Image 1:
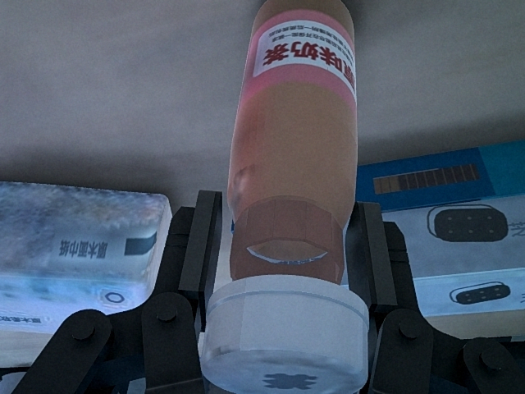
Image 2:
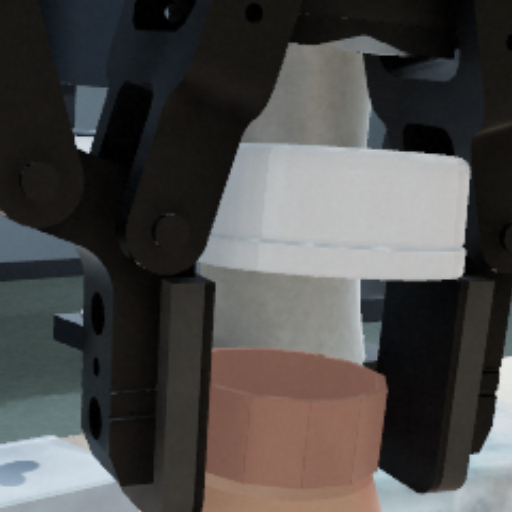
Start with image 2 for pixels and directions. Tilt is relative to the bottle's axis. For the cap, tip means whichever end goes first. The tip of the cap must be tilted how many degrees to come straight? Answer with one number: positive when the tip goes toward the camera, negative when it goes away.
-5°

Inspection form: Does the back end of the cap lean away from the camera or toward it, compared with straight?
The back end leans 5° away from the camera.

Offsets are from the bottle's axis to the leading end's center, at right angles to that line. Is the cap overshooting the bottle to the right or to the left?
right

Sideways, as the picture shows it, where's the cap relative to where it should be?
Too far right

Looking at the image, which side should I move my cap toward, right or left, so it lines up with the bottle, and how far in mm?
Left, 5.6 mm

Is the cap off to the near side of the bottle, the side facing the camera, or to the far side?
near

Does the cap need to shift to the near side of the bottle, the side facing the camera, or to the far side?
far

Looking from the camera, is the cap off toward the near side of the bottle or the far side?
Near side

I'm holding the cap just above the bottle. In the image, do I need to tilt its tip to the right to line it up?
No
